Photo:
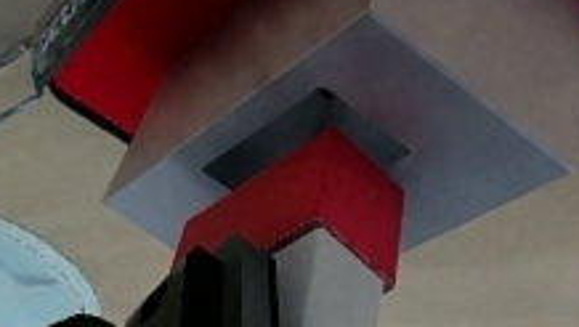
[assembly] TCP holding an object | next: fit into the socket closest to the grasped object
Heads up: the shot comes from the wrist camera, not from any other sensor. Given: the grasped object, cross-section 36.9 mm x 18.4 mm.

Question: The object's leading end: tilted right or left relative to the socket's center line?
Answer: Left
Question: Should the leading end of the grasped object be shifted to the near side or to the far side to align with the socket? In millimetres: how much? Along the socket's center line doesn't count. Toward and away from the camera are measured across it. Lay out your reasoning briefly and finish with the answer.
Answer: Leading end at (292, 208), socket at (300, 161)
Gap along the axis ≈ 5.9 mm
Pushed straight in, it lands at (301, 181)
Its miss has a component of 18.6 px to the far side
Scale that way ≈ 3.33 px/mm
Offset = 18.6 / 3.33 = 5.6 mm
Final answer: Near side, 5.6 mm
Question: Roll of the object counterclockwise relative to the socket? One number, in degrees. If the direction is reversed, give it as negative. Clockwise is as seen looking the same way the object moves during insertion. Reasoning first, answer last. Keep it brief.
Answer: Across its leading end, its midline runs from (255, 175) to (328, 239)
Matched to the socket, that would run from (251, 178) to (332, 236)
So it's rolled about 7° clockwise
Final answer: -7
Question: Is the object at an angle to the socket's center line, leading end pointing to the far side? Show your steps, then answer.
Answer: If it were straight, the object would be seen about 56° from end-on
It's seen about 43° from end-on
Its tail end leans 56 - 43 = 13° to the near side, so its leading end points to the far side
Final answer: Yes
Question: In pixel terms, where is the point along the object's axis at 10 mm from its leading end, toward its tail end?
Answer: (283, 248)
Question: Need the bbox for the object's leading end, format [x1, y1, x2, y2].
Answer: [183, 124, 407, 282]
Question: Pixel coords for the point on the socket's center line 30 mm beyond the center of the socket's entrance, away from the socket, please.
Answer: (246, 307)
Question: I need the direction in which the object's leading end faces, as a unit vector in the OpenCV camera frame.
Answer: [0.13, -0.58, 0.80]
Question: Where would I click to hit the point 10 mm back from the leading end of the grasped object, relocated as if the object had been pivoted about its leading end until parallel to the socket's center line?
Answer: (275, 254)
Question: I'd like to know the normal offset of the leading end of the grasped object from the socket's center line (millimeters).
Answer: 5.8 mm
